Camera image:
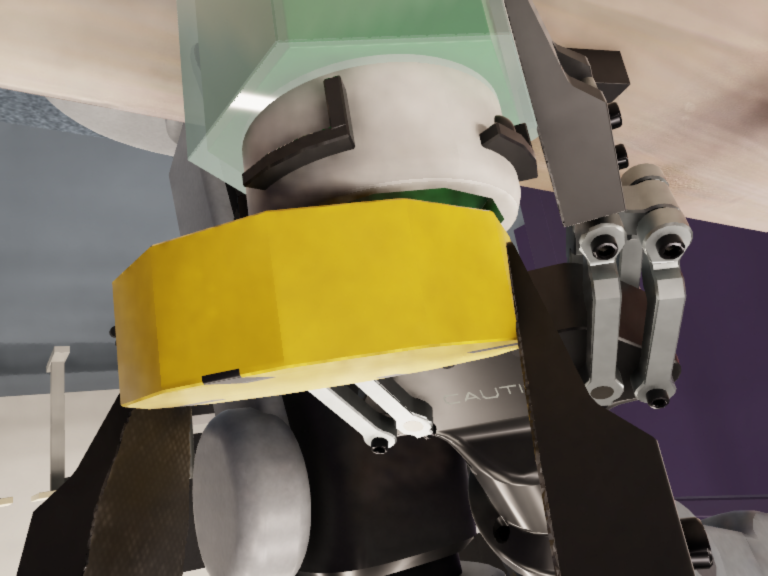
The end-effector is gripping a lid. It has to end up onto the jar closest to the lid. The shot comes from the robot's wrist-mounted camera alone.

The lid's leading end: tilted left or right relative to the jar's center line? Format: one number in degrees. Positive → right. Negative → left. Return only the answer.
0
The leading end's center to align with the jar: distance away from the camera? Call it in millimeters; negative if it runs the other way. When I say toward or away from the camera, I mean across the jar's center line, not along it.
0.8
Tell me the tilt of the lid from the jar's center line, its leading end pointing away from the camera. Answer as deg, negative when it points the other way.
-5
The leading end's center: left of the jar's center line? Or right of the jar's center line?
left
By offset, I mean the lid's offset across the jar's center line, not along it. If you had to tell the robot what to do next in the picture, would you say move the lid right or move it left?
I'd say move it right.
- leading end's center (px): [321, 270]
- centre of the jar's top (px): [389, 241]
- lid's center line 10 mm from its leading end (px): [329, 328]
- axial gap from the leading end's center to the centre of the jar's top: 3.5 mm
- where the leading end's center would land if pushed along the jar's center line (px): [318, 250]
